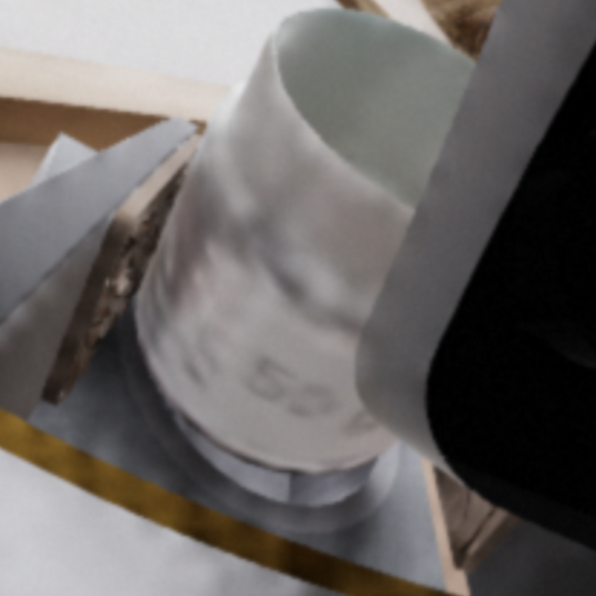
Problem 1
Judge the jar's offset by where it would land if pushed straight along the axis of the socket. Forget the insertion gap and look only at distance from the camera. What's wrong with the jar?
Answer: Too close to the camera.
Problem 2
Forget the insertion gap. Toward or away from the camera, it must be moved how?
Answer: Away from the camera
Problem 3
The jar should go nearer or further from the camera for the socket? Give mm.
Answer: Further, 5.3 mm.
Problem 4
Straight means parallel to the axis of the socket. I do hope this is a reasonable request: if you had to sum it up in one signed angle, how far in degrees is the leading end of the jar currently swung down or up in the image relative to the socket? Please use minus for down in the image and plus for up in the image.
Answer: -9°
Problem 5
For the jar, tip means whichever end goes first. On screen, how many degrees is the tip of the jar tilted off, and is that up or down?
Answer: 9°, down
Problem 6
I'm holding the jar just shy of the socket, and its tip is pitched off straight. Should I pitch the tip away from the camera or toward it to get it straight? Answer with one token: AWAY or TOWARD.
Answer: TOWARD
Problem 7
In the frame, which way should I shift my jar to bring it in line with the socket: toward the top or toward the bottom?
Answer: bottom
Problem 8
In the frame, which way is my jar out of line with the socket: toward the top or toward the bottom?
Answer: top
